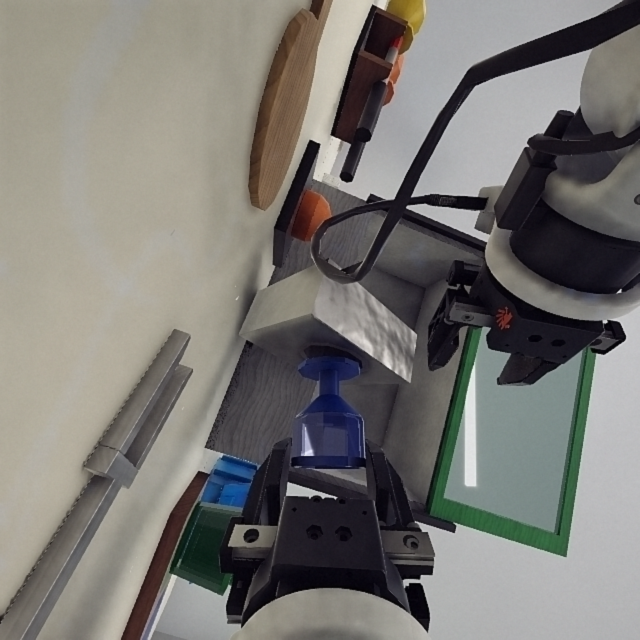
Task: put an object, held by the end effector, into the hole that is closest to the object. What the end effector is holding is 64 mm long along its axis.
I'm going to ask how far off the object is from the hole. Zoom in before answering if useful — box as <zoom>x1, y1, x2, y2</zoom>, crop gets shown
<zoom>250, 270, 440, 460</zoom>
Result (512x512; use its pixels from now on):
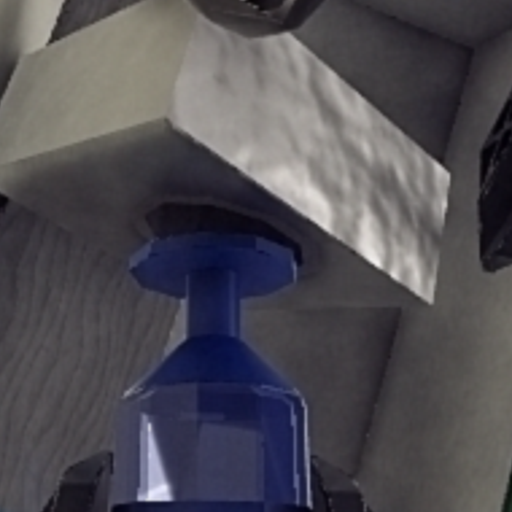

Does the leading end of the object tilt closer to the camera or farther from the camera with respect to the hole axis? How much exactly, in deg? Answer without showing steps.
1 deg farther

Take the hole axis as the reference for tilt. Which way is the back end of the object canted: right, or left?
It's canted right.

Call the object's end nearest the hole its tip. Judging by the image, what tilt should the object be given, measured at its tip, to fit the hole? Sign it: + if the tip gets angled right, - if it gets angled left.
14°
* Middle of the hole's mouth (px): x=223, y=240
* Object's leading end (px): x=213, y=261
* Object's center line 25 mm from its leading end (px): x=213, y=357
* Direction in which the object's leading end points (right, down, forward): [0.02, -0.88, 0.47]
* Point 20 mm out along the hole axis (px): x=204, y=310
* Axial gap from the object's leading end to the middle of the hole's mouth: 8 mm
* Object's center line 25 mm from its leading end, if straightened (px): x=188, y=354
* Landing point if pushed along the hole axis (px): x=220, y=234
